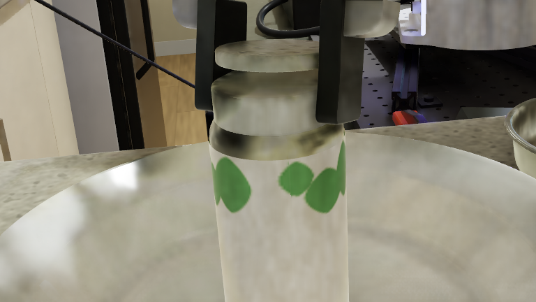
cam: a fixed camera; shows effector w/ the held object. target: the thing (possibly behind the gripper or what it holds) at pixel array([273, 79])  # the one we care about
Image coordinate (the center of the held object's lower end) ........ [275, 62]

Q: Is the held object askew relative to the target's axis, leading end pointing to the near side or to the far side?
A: near side
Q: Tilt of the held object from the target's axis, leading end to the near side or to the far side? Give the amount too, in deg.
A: near side, 6 deg
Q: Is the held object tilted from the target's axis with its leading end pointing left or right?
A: left
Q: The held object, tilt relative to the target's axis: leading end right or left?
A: left
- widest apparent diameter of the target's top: 125 px
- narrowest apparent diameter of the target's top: 36 px
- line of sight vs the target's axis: 74 deg
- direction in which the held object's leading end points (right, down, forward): [0.01, 0.96, 0.29]
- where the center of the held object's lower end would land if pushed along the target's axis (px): [275, 77]
